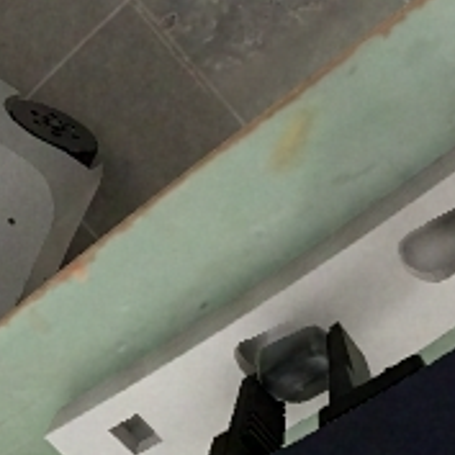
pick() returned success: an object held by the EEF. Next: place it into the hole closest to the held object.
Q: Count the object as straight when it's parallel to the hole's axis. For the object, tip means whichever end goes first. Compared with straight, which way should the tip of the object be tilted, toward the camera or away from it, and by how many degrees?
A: Away from the camera, 6°
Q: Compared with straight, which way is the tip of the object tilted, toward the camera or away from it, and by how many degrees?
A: Toward the camera, 6°
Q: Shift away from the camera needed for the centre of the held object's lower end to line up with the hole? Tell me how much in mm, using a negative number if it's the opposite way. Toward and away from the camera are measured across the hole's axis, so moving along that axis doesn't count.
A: 5.5
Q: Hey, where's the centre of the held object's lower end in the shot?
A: (297, 353)
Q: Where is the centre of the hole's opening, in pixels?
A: (275, 355)
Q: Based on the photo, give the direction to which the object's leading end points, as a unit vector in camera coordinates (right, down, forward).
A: [-0.07, -0.34, 0.94]
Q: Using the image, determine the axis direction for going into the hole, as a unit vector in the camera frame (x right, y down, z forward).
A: [0.03, -0.24, 0.97]
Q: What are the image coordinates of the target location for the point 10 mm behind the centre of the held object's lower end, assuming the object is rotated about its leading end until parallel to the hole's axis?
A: (297, 369)
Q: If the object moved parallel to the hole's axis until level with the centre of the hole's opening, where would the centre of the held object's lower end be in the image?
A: (296, 342)
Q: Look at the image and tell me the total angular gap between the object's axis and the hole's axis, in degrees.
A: 8
